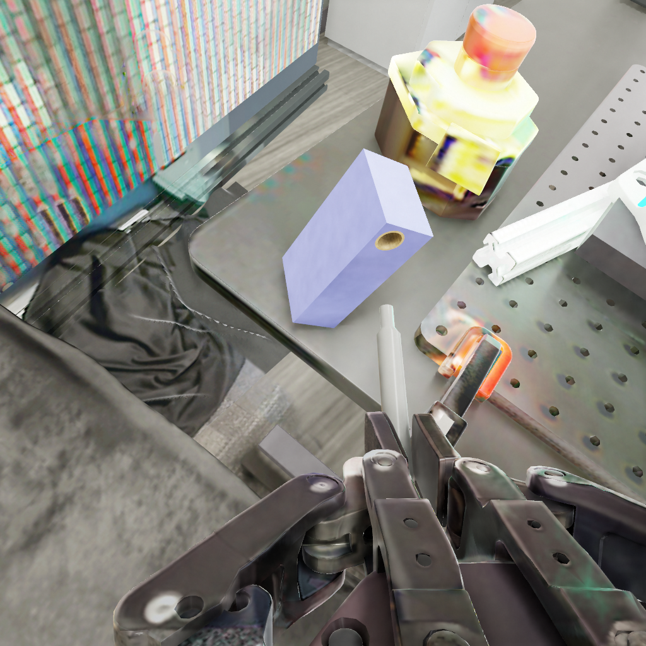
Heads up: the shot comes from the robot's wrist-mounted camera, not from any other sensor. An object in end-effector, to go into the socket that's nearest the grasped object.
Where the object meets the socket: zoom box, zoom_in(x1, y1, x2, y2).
zoom_in(270, 230, 450, 410)
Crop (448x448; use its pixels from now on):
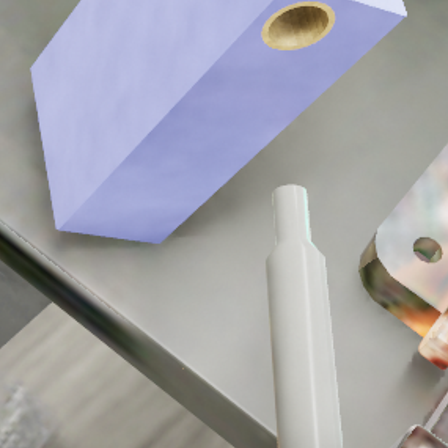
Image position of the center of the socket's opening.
[298, 26]
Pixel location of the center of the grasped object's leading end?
[289, 193]
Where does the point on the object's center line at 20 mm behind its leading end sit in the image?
[297, 298]
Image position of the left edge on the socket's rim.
[268, 36]
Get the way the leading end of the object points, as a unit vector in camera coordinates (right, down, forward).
[-0.01, -0.89, 0.45]
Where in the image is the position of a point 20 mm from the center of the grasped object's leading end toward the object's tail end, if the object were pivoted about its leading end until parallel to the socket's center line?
[317, 295]
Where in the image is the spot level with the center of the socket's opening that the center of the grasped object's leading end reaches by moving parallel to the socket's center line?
[248, 46]
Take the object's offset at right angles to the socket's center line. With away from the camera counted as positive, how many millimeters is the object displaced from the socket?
1.1 mm
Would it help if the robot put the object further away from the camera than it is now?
No
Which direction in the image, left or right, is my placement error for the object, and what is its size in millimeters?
Left, 9.9 mm
